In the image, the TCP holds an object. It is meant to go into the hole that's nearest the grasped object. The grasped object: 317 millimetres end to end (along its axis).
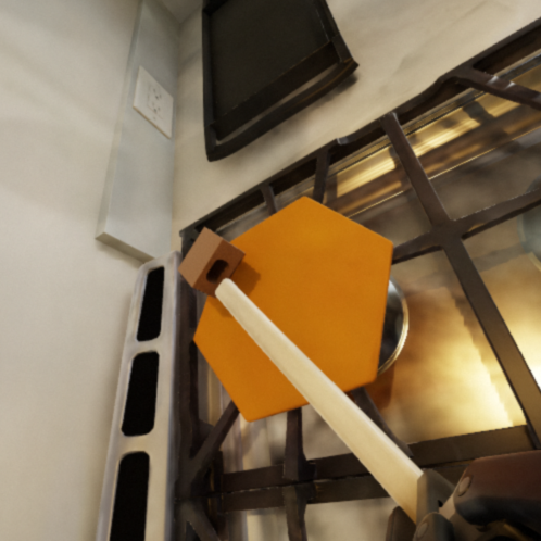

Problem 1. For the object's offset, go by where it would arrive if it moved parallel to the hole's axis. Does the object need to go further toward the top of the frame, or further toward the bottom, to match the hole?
Further toward the top
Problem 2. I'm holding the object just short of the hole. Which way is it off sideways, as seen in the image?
Left.
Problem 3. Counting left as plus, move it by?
-5 mm
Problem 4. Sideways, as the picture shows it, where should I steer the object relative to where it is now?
Further right
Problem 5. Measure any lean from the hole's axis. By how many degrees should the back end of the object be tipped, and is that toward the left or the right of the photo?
7°, toward the left.
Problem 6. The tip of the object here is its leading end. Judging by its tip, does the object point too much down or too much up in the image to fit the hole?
up
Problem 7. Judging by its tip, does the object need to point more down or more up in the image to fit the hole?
down
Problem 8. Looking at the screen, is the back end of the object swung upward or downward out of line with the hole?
downward
